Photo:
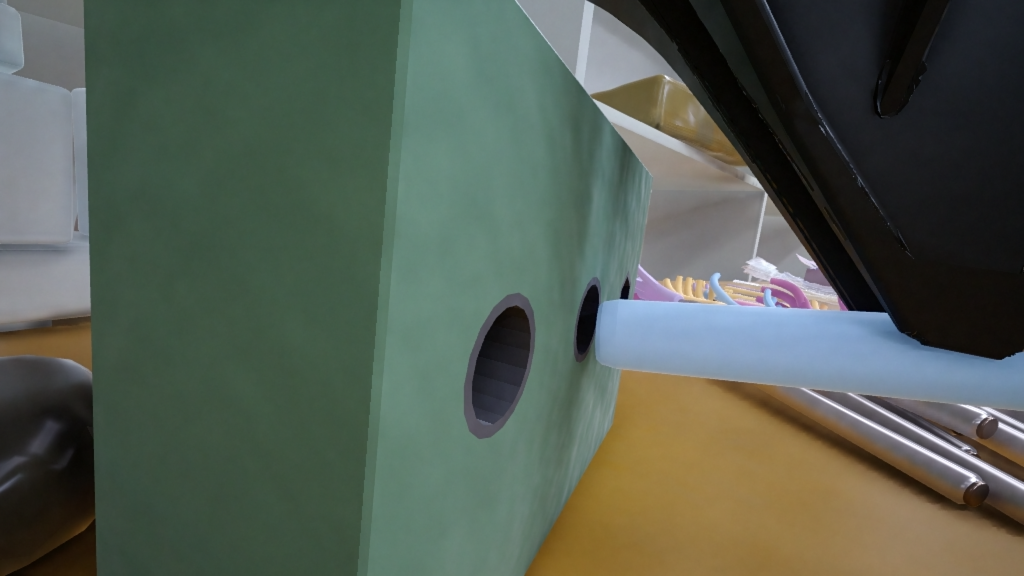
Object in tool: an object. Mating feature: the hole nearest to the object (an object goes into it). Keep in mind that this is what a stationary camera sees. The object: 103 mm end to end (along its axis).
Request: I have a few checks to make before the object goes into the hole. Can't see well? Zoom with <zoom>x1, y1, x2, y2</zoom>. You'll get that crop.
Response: <zoom>530, 70, 1010, 550</zoom>
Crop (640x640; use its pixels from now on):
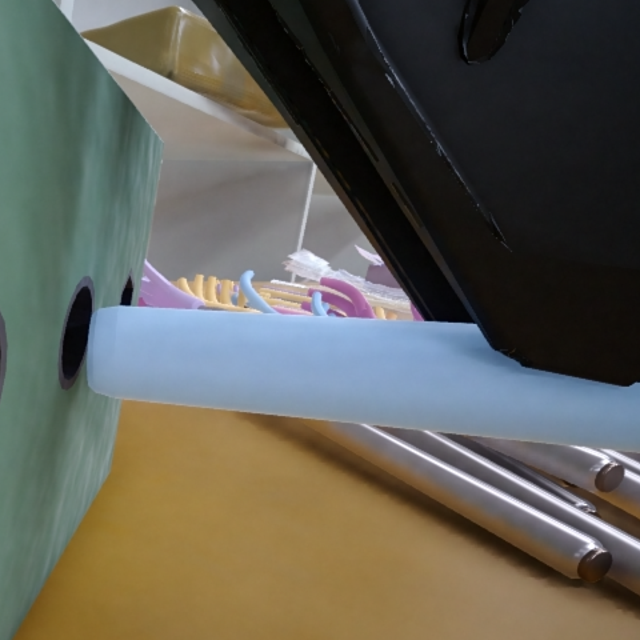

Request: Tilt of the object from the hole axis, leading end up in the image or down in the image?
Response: down

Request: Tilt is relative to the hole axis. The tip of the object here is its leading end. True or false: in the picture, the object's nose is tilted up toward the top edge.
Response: False

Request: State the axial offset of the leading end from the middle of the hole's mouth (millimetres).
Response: 2

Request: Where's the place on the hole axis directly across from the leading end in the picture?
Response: (94, 336)

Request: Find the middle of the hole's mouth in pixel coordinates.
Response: (77, 333)

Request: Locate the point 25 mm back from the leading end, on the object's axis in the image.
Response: (289, 365)

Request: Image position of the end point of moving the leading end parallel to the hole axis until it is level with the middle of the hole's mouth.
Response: (75, 346)

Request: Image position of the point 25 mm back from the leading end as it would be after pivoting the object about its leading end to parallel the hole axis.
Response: (290, 393)

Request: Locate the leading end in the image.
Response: (91, 349)

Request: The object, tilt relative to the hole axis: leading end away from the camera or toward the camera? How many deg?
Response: 6.5 degrees toward

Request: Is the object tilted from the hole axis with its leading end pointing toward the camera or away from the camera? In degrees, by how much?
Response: 6.5 degrees toward

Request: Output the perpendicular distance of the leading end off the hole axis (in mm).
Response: 2
